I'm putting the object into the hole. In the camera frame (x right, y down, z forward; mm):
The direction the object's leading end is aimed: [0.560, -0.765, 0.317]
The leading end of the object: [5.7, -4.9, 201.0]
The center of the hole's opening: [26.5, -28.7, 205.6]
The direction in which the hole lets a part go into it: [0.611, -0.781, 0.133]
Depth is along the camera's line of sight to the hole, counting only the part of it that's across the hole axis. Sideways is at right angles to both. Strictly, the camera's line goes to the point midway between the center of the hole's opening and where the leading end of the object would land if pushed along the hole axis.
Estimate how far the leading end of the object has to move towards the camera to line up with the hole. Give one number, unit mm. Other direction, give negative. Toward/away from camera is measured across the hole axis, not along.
-0.4

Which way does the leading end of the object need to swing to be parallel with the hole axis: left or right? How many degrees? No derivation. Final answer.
right, 2°

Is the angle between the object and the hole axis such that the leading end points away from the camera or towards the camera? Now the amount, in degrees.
away, 11°
